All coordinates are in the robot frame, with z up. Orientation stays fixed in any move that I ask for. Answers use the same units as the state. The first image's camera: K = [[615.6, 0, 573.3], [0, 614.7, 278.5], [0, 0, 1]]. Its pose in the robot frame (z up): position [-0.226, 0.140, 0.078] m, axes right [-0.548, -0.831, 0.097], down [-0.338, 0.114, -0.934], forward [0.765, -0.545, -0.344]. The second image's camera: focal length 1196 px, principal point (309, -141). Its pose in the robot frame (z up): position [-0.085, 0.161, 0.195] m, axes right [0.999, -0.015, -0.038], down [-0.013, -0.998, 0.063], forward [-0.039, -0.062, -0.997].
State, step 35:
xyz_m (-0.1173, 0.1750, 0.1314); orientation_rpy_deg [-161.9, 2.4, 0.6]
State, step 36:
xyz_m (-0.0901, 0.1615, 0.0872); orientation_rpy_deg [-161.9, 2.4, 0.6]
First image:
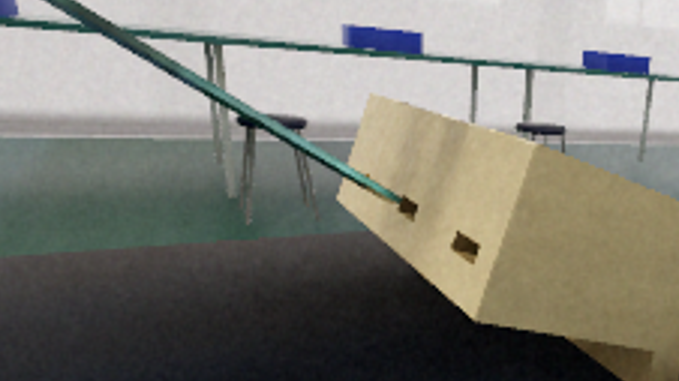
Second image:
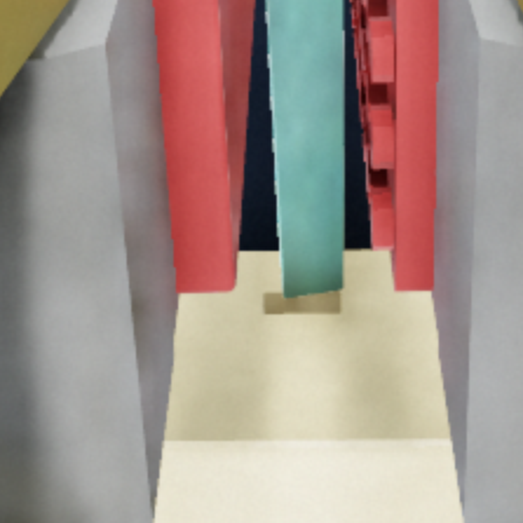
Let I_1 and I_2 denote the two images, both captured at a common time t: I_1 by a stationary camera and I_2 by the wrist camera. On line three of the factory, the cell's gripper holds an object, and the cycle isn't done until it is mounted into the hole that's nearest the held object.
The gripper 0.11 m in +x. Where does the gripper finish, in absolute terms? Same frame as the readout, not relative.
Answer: (0.0199, 0.1615, 0.0872)

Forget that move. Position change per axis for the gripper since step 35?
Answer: (0.0272, -0.0135, -0.0442)
